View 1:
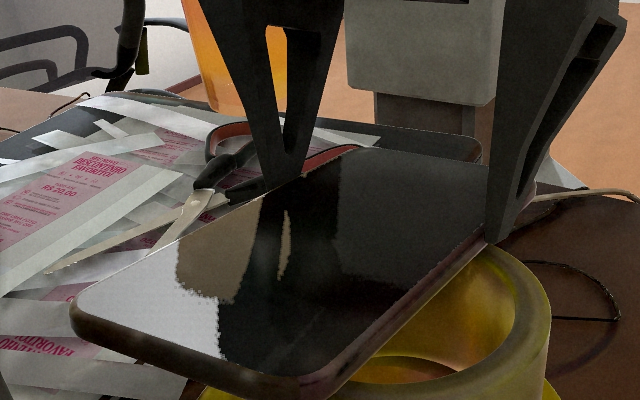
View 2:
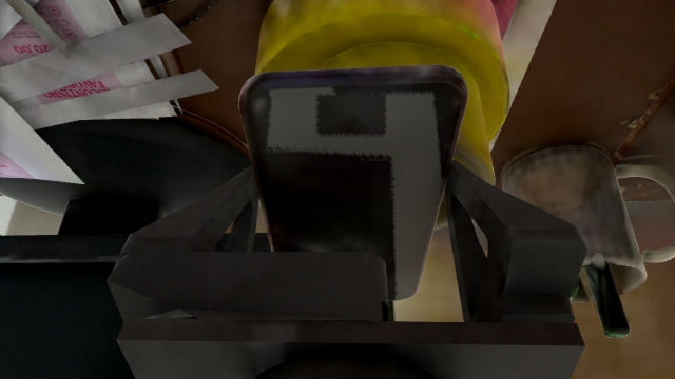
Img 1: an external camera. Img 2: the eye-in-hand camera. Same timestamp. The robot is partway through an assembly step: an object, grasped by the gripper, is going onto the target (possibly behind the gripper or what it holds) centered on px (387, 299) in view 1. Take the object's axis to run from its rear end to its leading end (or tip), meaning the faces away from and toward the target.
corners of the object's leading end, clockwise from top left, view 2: (234, 62), (470, 62), (419, 291), (283, 290)
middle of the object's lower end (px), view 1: (344, 249)
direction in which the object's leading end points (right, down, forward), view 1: [0.00, 0.93, 0.37]
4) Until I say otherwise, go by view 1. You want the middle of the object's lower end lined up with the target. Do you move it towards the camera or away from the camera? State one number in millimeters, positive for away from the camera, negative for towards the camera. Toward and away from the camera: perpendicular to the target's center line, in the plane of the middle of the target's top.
-13
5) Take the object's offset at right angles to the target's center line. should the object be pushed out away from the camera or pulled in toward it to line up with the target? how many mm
pulled in toward the camera, 13 mm
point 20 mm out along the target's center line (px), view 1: (385, 243)
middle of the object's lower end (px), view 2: (351, 207)
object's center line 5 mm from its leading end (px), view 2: (351, 216)
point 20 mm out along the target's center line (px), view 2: (390, 232)
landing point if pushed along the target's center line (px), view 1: (346, 276)
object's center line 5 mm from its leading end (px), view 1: (344, 234)
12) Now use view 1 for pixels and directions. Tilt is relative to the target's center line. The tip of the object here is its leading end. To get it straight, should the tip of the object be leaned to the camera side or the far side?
Lean it 6° to the far side.
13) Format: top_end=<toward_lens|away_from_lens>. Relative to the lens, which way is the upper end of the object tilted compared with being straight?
top_end=away_from_lens
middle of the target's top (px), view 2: (389, 194)
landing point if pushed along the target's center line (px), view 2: (351, 188)
